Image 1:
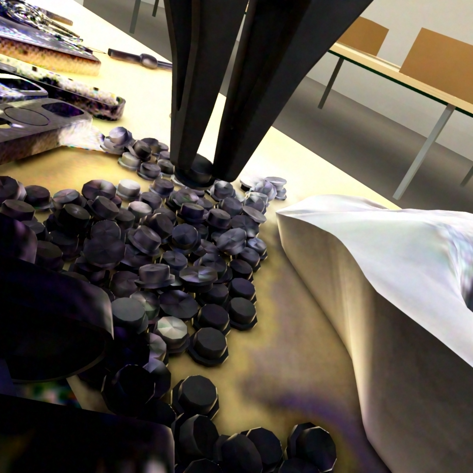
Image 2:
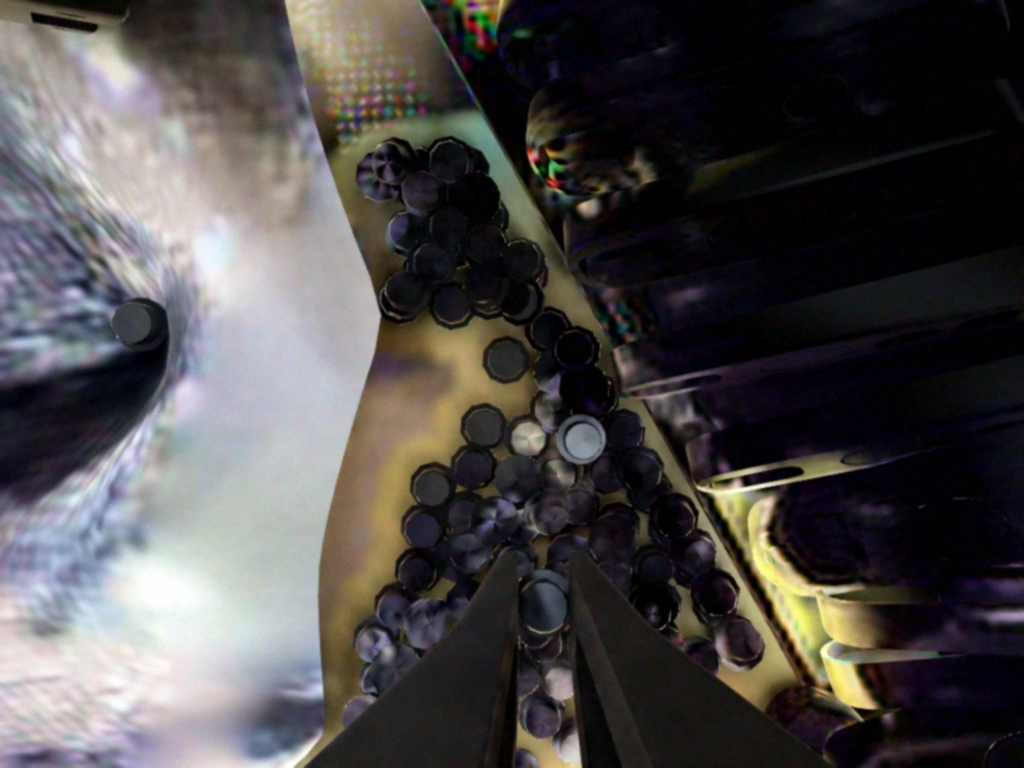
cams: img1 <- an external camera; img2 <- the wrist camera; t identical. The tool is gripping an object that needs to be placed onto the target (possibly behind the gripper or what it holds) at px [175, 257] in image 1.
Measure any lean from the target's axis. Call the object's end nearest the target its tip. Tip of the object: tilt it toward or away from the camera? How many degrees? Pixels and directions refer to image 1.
Toward, 12°
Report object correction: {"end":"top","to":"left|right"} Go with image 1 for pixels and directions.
{"end":"top","to":"left"}
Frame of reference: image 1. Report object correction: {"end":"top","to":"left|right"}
{"end":"top","to":"left"}
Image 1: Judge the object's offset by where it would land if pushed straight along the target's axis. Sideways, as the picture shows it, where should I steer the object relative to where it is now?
Further right
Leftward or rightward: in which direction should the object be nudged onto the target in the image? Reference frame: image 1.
Rightward
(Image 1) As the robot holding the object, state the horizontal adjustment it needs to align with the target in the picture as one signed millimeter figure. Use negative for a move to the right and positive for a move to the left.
-2.6 mm
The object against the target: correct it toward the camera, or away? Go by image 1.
away
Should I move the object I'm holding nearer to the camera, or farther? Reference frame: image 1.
I should move it farther.
